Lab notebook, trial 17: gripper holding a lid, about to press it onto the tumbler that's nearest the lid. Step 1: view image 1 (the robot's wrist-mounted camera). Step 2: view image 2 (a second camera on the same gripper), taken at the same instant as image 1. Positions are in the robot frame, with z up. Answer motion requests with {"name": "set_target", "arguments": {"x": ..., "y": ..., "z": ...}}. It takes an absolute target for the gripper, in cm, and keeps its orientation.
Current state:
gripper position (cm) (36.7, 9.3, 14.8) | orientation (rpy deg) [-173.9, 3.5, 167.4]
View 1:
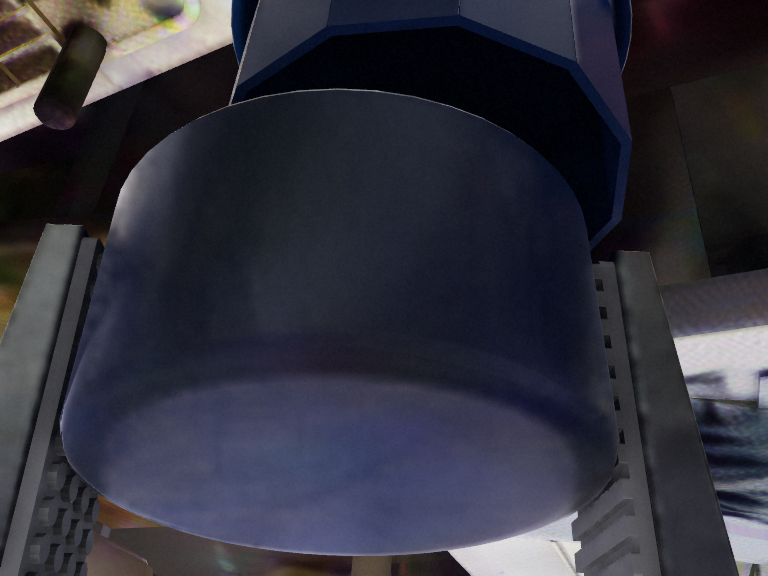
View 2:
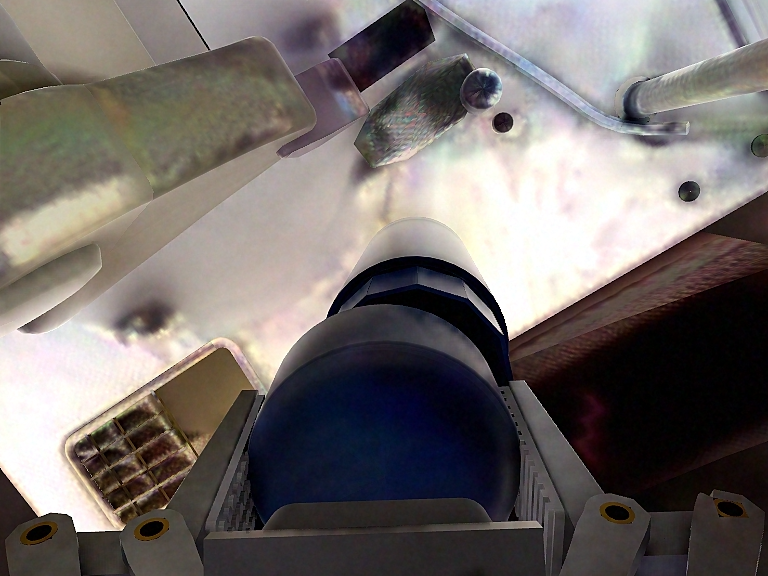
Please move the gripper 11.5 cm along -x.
{"name": "set_target", "arguments": {"x": 25.2, "y": 9.3, "z": 14.8}}
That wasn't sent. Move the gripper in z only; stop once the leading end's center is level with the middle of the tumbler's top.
{"name": "set_target", "arguments": {"x": 36.7, "y": 9.3, "z": 14.0}}
